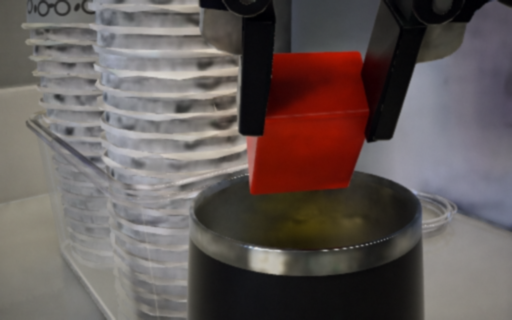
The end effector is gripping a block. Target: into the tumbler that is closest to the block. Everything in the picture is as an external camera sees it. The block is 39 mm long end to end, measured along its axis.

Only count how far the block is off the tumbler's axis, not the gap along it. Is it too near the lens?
No
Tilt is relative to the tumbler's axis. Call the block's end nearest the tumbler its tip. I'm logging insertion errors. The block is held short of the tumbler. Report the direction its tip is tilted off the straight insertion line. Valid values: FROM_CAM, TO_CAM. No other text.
FROM_CAM
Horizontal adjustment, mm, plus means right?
2.7 mm
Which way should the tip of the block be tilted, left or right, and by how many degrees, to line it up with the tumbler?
Right, 8 degrees
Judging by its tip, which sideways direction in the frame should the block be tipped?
Right
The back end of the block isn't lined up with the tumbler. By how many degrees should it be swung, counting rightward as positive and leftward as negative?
-8°
